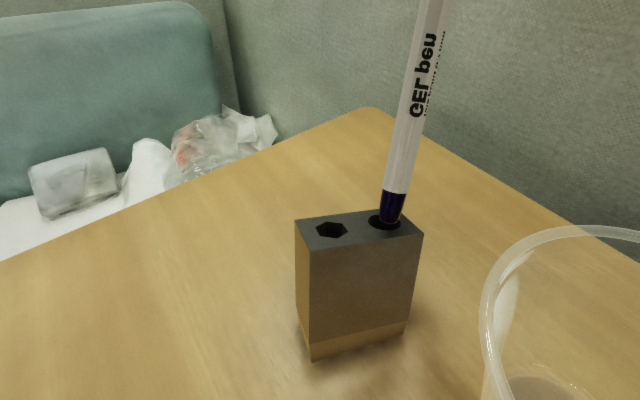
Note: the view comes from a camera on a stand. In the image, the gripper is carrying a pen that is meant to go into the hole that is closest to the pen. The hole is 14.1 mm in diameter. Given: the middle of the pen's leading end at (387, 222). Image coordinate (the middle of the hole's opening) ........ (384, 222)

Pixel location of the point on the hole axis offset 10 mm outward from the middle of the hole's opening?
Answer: (386, 201)
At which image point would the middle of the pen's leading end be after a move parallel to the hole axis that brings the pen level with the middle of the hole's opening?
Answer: (386, 227)
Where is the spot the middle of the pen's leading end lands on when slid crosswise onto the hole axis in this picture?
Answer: (384, 217)
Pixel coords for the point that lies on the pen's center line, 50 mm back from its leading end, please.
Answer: (415, 97)
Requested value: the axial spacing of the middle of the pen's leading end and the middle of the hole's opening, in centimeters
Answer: 0.2 cm
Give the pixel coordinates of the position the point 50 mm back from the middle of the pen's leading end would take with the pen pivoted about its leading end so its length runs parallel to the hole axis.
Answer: (403, 97)
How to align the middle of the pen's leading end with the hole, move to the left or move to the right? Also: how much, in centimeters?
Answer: left, 0.1 cm
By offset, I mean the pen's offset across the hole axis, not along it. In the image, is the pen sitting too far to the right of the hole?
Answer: Yes
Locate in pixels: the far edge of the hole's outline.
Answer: (385, 214)
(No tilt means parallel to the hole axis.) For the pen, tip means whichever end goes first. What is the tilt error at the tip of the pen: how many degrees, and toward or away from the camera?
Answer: 7.5° toward the camera
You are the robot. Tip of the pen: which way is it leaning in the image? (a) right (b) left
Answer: b
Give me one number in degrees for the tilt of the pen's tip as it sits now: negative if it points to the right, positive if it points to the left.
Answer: +5.1°
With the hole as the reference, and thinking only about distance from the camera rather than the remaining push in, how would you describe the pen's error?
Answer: Closer to the camera than the target
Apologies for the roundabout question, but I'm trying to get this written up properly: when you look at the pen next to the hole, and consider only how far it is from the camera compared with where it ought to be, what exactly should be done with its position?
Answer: Move it farther from the camera
